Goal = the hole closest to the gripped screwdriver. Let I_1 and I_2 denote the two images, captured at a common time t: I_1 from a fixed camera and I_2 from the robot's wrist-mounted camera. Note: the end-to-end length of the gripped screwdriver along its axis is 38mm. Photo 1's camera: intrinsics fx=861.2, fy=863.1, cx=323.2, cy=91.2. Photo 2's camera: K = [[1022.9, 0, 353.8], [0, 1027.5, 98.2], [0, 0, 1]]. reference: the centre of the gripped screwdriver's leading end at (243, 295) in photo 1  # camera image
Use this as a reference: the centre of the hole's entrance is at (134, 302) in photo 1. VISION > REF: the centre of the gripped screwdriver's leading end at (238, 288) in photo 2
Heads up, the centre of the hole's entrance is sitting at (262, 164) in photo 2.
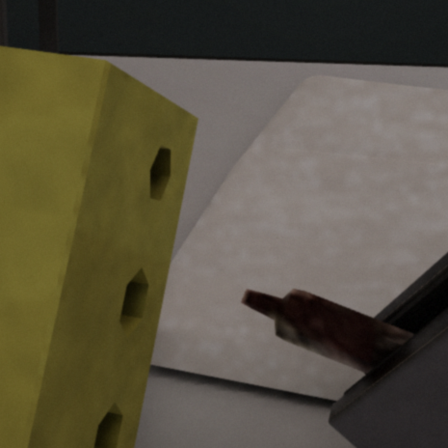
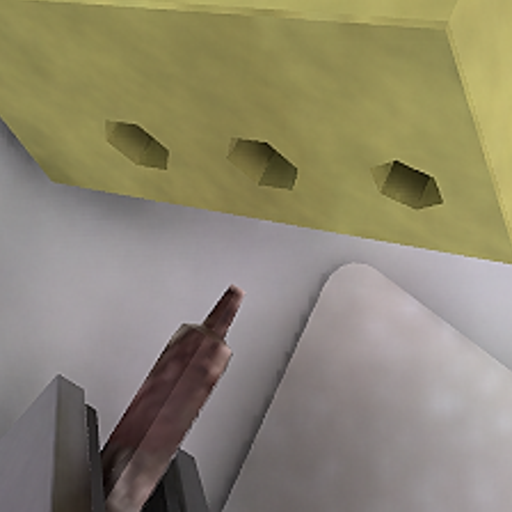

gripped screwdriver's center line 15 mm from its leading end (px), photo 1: (330, 330)
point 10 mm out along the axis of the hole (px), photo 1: (193, 313)
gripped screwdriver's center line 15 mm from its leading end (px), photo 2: (171, 399)
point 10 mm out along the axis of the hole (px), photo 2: (228, 225)
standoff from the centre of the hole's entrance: 16.8 mm
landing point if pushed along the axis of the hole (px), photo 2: (293, 180)
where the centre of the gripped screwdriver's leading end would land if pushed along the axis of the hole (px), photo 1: (145, 278)
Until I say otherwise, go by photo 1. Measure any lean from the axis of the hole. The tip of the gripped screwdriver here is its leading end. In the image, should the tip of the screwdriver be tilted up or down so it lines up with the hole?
down
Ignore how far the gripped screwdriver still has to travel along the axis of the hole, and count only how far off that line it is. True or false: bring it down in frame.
True
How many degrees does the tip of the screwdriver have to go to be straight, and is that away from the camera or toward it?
10°, away from the camera
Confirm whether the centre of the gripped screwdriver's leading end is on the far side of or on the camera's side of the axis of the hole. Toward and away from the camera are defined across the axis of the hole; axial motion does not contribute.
far side
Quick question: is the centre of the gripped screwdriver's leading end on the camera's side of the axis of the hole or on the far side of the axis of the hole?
far side
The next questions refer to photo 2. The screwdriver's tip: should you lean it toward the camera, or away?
away
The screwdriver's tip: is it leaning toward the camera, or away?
toward
